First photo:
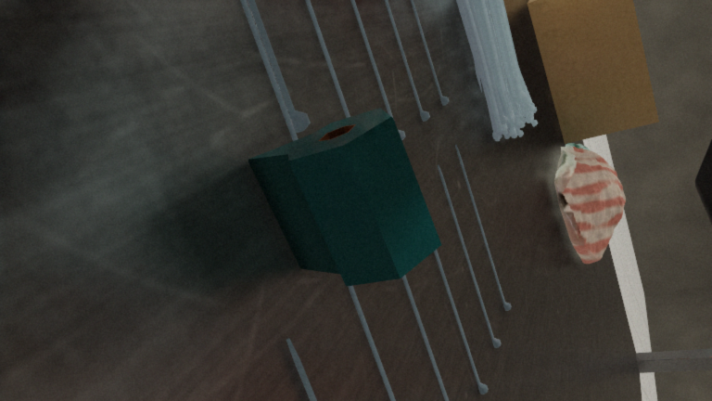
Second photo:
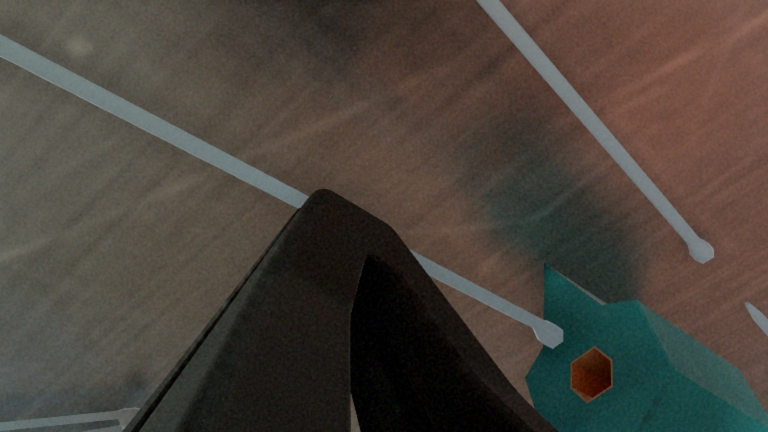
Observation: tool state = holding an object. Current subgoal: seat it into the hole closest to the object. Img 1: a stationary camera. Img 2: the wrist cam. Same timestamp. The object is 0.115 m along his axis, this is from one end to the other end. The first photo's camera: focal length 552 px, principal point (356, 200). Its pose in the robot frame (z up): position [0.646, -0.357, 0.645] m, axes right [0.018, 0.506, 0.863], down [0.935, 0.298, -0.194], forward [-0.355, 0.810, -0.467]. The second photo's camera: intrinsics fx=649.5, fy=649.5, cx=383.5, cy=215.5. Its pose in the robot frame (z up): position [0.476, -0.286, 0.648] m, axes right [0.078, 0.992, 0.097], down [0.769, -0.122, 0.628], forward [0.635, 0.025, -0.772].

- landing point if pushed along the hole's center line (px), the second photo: (569, 345)
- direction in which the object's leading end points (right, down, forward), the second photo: [0.75, 0.41, 0.52]
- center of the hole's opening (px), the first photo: (337, 132)
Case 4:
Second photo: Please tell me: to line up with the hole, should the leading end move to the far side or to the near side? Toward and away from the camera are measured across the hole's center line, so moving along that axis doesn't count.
near side
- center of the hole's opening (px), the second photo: (590, 374)
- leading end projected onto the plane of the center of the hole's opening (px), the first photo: (309, 142)
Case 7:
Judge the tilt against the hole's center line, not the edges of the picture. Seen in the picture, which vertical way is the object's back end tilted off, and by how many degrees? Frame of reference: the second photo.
Down, 2.0°
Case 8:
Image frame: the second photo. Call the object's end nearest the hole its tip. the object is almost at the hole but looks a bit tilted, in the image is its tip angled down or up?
its tip is angled up.
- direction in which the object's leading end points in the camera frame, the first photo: [0.31, 0.88, 0.36]
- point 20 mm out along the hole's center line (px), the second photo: (519, 334)
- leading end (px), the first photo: (303, 130)
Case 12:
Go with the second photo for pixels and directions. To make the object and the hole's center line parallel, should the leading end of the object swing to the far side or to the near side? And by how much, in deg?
3.7° to the near side
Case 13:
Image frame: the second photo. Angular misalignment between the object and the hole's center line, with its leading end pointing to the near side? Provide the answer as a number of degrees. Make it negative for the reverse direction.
-3.7
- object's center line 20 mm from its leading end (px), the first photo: (276, 55)
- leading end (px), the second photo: (558, 338)
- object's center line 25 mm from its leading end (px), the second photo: (470, 293)
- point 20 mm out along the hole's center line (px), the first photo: (306, 59)
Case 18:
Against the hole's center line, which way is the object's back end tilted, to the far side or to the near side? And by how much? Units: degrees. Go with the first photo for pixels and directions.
1.8° to the near side
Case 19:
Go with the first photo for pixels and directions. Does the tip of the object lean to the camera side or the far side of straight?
It leans to the far side, by 1.8°.
